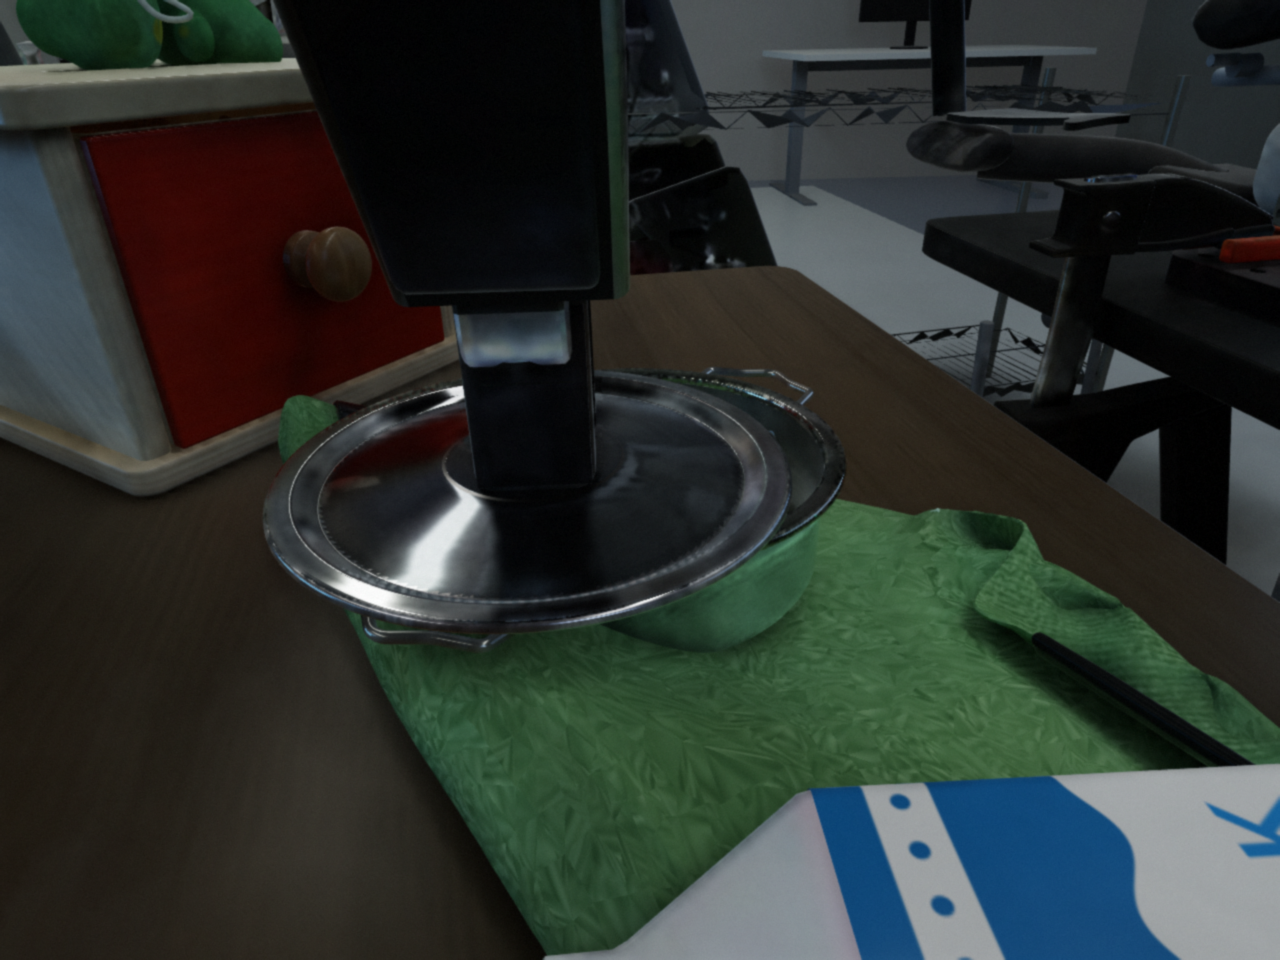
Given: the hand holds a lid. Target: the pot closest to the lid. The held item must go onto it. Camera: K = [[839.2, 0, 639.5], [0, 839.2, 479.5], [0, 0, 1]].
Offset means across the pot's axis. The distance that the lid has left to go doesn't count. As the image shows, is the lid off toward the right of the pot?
No
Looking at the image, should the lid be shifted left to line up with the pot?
No
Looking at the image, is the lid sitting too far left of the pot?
Yes
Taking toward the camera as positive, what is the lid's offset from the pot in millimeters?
25 mm
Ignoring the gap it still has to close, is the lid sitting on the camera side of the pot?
Yes
